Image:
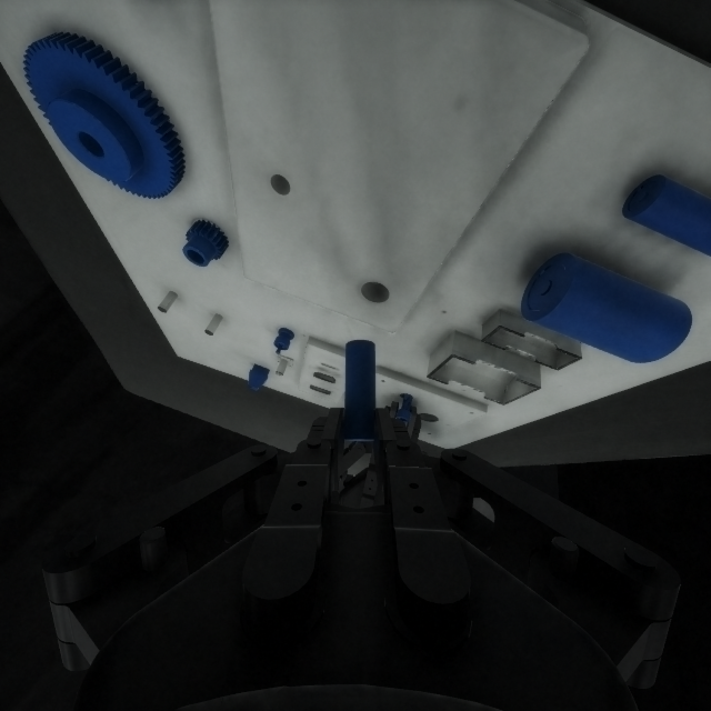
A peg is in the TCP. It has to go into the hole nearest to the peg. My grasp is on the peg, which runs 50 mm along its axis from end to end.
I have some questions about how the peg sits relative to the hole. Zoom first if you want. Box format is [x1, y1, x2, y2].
[230, 240, 490, 500]
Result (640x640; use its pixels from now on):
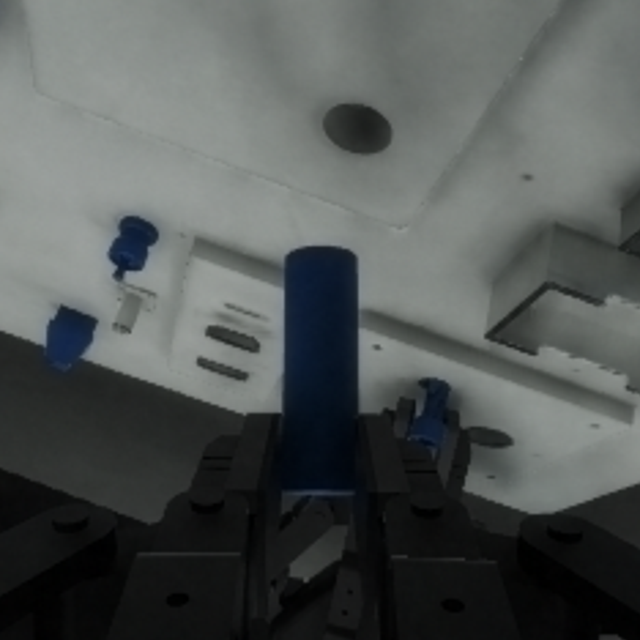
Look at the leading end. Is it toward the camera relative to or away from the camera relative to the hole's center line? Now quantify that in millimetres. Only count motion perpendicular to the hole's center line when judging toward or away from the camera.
away, 5 mm
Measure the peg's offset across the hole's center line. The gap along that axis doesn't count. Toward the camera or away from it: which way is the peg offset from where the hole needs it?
Away
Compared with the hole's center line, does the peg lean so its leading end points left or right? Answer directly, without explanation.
left
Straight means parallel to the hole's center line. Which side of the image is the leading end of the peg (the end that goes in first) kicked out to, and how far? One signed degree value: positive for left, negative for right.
16°
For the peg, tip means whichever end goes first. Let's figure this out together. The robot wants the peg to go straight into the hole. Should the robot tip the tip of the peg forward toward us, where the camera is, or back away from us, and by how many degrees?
Back away from us, 12 degrees.
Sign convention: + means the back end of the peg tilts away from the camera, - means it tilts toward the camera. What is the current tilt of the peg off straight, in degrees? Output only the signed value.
+12
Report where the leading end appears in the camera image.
(321, 256)
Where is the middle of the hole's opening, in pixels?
(357, 130)
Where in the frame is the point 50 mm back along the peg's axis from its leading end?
(319, 492)
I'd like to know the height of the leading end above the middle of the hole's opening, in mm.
34 mm
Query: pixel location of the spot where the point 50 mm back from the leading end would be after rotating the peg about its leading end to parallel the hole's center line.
(254, 473)
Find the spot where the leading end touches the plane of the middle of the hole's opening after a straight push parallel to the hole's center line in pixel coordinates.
(356, 143)
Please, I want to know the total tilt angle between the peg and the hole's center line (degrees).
20°
